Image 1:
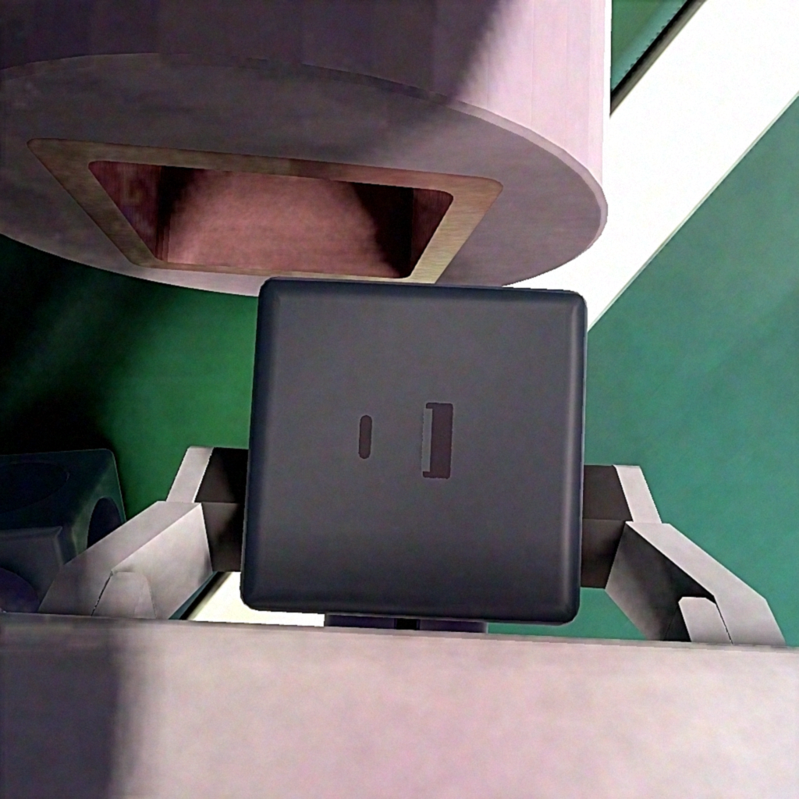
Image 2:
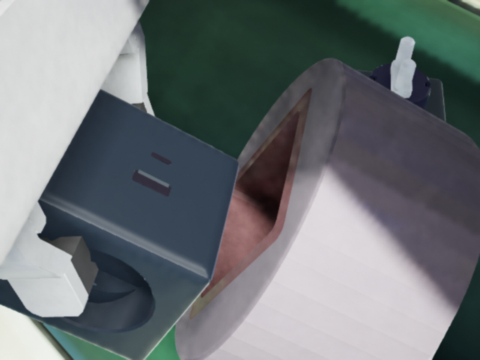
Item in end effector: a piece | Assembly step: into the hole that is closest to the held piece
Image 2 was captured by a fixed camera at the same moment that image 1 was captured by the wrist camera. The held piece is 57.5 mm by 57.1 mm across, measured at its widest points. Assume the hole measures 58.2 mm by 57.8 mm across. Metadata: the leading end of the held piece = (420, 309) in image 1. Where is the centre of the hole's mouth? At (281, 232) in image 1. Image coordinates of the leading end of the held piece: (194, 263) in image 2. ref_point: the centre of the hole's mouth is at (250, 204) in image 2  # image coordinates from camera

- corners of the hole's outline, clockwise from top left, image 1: (80, 157), (458, 190), (407, 279), (158, 261)
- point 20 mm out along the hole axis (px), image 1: (275, 334)
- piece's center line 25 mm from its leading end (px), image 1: (414, 429)
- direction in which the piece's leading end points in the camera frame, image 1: [0.05, -1.00, 0.08]
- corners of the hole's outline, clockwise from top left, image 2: (301, 105), (275, 227), (199, 300), (232, 187)
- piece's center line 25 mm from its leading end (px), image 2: (129, 232)
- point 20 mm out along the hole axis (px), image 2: (202, 180)
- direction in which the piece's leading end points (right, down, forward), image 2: [0.87, 0.45, 0.21]
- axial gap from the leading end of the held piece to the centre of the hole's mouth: 12 mm
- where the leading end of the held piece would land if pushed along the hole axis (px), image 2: (224, 276)
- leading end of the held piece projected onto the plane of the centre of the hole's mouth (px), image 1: (422, 254)
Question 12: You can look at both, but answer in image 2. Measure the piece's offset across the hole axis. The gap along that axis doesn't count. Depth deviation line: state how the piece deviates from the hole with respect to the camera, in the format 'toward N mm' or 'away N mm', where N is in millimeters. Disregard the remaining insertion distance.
toward 12 mm
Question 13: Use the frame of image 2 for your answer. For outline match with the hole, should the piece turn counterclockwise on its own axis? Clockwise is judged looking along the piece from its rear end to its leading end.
no
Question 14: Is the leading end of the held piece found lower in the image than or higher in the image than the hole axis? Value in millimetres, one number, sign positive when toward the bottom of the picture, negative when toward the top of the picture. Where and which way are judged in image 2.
28
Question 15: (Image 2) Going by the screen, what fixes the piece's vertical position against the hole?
Bring it higher
